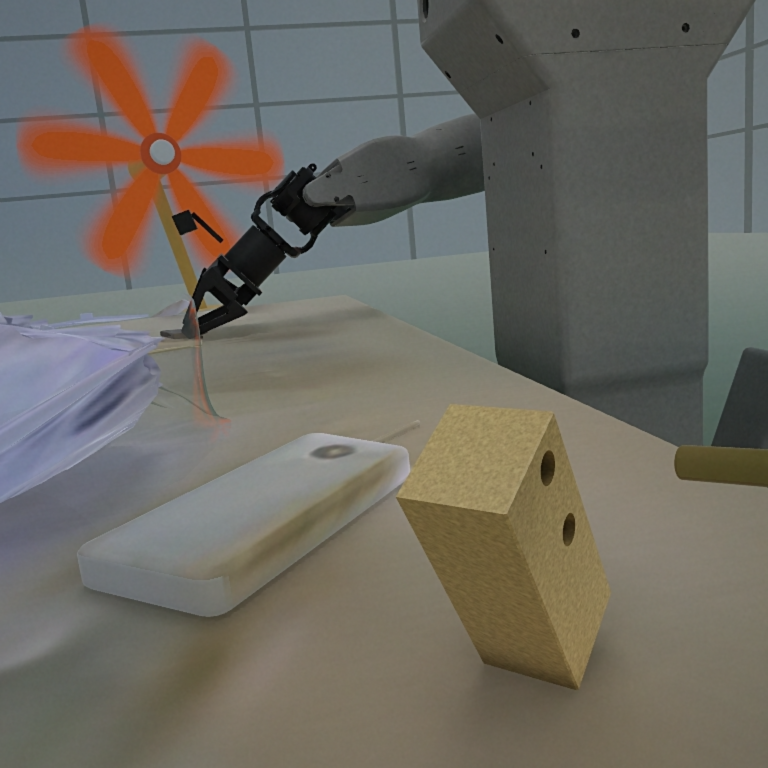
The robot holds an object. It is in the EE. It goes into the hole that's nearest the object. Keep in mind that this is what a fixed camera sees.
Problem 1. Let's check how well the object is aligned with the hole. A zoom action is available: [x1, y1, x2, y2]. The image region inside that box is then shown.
[438, 260, 768, 590]
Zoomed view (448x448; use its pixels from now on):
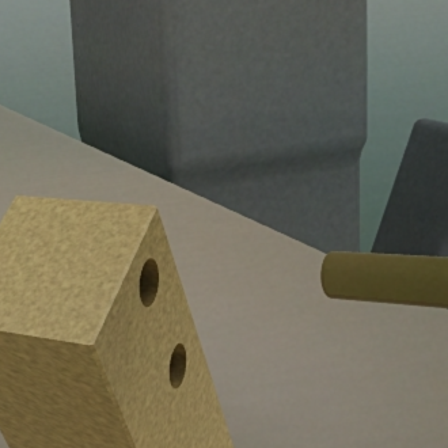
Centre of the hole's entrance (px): [149, 282]
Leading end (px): [330, 274]
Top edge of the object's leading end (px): [331, 250]
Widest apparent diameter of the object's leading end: 47 px
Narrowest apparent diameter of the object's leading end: 21 px
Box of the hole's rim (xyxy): [139, 258, 158, 307]
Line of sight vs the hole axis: 67.6°
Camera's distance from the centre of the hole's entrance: 17.8 cm
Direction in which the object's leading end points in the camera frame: [-0.70, 0.01, 0.71]
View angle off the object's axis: 66.0°
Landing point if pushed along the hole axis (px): [141, 255]
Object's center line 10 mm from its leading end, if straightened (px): [403, 282]
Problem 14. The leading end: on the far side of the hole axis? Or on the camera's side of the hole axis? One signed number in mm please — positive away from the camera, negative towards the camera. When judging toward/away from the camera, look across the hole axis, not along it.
-4.4
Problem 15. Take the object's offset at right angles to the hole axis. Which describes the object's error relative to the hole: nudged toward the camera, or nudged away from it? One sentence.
It's nudged toward the camera.
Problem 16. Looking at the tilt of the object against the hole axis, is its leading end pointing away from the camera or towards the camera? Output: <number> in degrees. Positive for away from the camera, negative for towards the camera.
10.6
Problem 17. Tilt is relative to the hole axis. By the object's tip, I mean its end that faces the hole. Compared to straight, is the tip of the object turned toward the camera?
No
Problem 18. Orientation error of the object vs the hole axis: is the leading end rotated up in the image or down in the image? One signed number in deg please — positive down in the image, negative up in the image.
1.7
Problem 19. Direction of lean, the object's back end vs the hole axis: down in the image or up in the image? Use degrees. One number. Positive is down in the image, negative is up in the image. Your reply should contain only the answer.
-1.7
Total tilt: 10.7°
